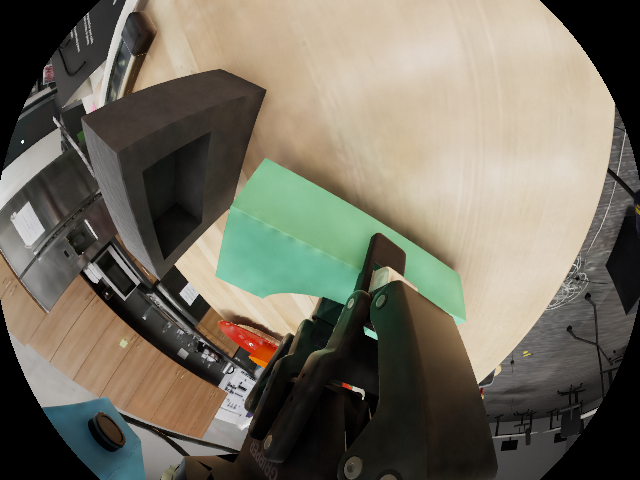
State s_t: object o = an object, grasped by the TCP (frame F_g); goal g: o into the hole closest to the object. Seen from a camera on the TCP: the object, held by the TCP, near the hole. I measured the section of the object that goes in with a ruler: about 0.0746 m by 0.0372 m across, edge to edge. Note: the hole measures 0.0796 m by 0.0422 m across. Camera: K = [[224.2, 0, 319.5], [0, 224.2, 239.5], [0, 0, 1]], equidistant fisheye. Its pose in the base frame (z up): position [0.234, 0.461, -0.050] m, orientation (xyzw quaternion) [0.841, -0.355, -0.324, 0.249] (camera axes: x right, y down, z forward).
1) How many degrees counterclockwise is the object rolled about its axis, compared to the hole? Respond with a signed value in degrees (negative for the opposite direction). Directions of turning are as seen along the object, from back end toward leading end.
-0.2
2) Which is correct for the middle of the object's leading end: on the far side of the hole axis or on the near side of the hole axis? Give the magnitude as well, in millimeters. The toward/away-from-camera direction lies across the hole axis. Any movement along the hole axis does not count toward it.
Far side, 4.5 mm
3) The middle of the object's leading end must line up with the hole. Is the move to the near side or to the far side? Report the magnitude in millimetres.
Near side, 4.5 mm
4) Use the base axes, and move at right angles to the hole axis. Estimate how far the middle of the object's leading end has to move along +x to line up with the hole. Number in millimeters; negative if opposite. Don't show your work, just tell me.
-0.6
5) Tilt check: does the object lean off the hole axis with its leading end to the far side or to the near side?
Near side
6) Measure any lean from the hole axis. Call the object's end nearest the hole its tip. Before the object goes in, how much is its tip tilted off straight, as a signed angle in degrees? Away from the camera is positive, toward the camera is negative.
-8.2°
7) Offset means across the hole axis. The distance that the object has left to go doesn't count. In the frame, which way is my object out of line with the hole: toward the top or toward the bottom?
top
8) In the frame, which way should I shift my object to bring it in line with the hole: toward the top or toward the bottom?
bottom
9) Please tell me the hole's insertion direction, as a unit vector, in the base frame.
[-0.13, 0.99, 0.00]
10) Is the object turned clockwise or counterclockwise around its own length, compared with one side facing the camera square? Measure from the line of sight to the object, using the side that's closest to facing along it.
Clockwise
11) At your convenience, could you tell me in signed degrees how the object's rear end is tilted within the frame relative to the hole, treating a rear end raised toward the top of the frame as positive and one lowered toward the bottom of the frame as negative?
+8.8°
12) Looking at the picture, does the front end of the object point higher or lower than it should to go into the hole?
lower
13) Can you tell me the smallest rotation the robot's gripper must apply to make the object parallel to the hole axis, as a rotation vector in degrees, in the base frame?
[-12, -2, 3]
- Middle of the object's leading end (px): (233, 224)
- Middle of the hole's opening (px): (180, 204)
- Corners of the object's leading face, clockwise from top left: (265, 157), (235, 234), (214, 276), (230, 206)
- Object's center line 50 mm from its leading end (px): (311, 263)
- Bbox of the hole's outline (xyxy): [142, 131, 211, 261]
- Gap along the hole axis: 33.1 mm
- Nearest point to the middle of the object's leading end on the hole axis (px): (222, 237)
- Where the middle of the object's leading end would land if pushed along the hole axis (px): (192, 194)
